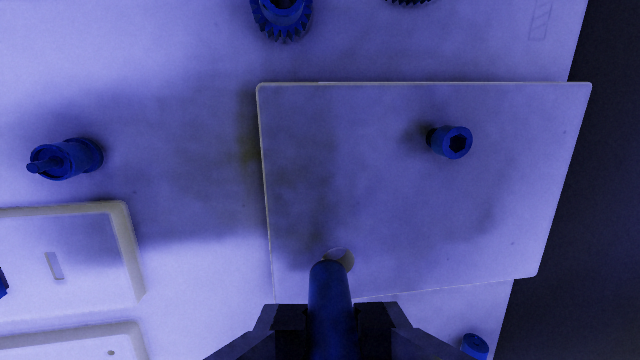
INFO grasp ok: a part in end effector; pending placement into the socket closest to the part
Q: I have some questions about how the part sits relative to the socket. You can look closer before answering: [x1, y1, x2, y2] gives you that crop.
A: [240, 150, 450, 360]
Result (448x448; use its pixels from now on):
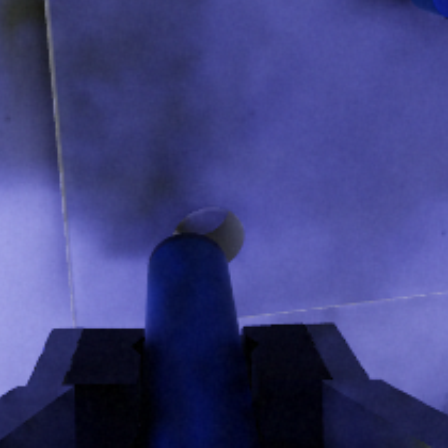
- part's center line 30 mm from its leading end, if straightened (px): (223, 399)
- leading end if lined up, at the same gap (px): (221, 276)
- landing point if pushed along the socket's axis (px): (178, 230)
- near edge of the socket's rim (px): (199, 209)
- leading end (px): (187, 265)
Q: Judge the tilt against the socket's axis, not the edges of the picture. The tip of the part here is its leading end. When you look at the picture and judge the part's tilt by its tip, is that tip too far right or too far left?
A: The tip is too far right.
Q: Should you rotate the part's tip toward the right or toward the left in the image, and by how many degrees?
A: Toward the left, 8°
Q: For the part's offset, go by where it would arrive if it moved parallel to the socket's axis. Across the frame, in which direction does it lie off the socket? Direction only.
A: left
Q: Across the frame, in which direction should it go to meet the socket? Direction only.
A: right
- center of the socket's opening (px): (208, 240)
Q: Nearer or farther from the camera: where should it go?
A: farther
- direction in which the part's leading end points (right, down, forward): [0.00, -0.29, 0.96]
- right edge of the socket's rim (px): (243, 228)
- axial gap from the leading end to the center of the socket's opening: 12 mm
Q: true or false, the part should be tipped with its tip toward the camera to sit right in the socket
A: true
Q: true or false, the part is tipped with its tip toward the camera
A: false
